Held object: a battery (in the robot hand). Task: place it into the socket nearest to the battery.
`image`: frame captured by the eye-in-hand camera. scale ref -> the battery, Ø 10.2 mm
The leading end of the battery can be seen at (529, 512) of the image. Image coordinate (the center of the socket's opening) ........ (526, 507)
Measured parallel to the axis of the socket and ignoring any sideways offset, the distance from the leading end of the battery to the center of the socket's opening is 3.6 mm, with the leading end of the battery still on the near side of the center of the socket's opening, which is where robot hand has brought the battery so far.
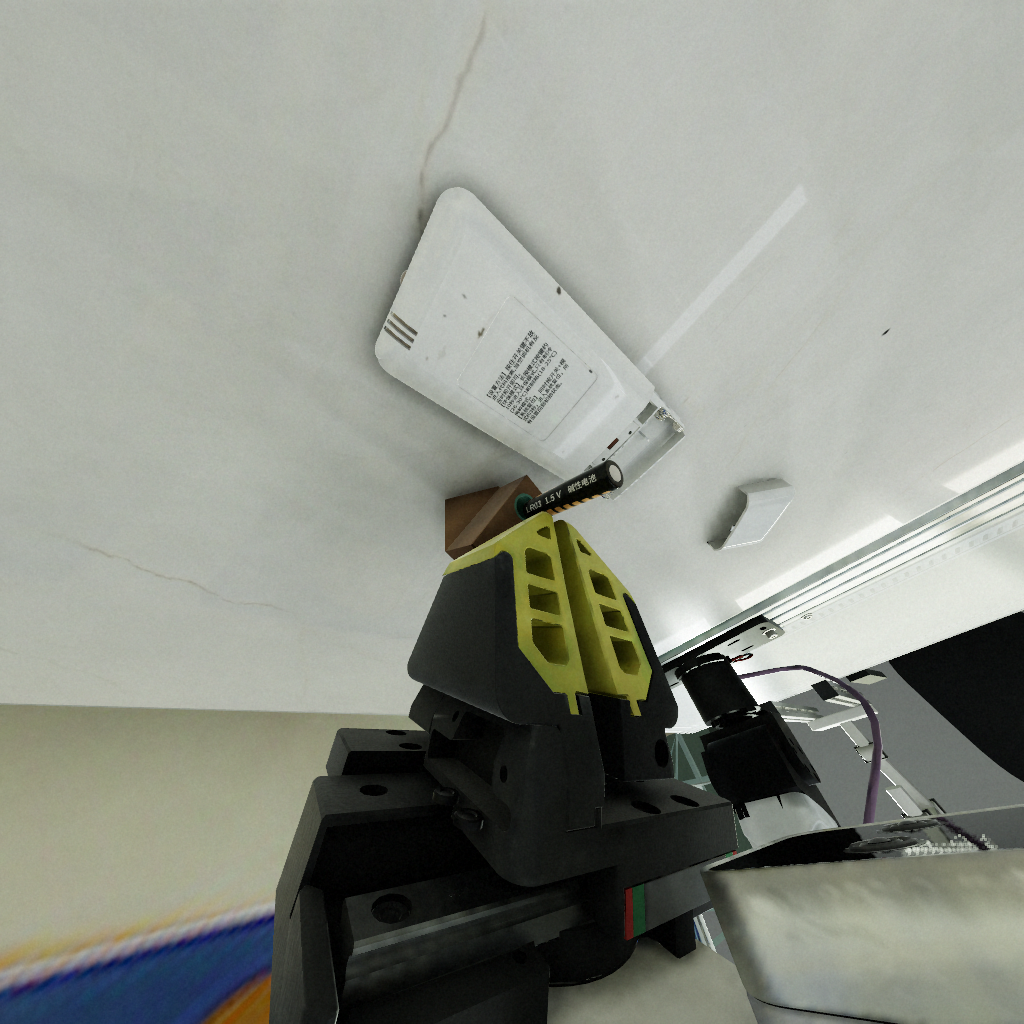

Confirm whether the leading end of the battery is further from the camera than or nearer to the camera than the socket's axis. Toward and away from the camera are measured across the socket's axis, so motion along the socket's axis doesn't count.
nearer
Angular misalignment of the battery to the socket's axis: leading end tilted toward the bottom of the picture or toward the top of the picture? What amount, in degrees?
down, 5°
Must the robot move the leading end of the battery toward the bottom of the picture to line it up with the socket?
no
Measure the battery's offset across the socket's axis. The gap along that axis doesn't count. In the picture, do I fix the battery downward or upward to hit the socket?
Fix it upward in the picture.
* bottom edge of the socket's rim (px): (530, 519)
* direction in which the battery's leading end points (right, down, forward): [-0.58, 0.29, 0.76]
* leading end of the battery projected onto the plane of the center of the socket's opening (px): (524, 514)
